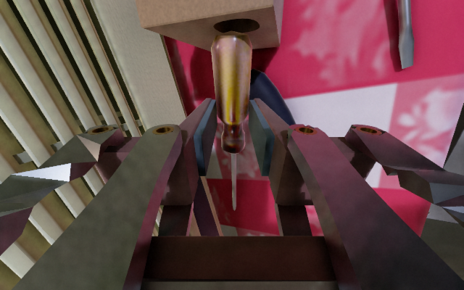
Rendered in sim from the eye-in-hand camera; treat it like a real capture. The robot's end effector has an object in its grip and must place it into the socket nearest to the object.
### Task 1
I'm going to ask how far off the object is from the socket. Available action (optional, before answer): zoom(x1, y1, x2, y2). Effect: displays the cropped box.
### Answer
zoom(140, 0, 330, 190)
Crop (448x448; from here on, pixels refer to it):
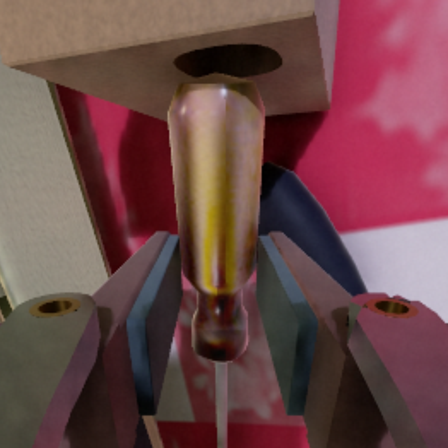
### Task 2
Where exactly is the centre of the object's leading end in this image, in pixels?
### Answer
(216, 72)
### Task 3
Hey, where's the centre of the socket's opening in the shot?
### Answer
(228, 64)
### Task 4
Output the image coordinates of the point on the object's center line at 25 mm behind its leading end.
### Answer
(218, 187)
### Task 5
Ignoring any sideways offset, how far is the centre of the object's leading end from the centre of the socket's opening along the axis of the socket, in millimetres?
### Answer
1.1 mm
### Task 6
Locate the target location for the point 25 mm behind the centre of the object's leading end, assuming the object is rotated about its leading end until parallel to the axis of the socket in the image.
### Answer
(219, 190)
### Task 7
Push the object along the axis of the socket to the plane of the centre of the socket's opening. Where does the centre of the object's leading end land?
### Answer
(216, 66)
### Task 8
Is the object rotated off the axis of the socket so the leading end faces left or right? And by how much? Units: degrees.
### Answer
0.8° right
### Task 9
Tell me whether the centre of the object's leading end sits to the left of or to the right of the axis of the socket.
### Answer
Left
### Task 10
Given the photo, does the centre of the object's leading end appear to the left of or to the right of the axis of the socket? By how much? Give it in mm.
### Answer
2.9 mm left
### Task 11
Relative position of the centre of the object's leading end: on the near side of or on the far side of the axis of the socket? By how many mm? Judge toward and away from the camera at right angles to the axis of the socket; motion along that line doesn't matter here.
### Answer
1.6 mm to the far side
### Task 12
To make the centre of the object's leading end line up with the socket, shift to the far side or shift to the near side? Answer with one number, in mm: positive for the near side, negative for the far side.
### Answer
1.6
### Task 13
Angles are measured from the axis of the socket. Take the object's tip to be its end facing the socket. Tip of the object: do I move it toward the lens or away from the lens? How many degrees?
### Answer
Away from the lens, 13.4°
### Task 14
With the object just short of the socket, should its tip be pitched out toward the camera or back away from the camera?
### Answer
Back away from the camera
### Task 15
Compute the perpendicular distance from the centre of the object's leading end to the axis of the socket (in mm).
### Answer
3.3
